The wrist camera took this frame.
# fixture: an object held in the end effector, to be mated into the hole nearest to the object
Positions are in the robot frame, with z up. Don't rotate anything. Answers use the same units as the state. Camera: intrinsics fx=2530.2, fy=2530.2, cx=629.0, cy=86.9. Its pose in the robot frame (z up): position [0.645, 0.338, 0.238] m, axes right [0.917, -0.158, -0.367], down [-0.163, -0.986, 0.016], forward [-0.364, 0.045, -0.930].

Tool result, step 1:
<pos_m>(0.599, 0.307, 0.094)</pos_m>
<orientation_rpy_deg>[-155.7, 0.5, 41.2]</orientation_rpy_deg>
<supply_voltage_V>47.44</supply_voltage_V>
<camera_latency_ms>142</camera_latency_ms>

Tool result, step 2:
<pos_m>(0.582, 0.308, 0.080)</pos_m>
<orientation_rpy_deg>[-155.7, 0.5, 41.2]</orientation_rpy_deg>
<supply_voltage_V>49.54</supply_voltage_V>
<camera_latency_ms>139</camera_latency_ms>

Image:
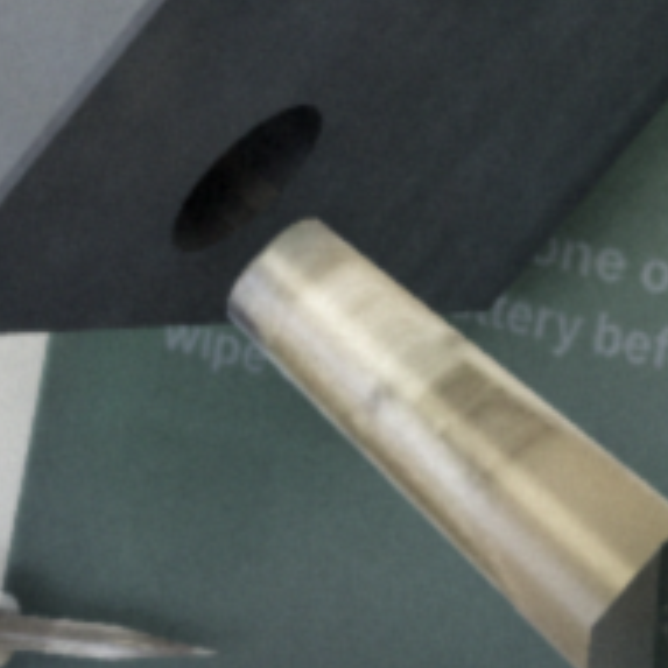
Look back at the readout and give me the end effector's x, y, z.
(0.582, 0.308, 0.080)
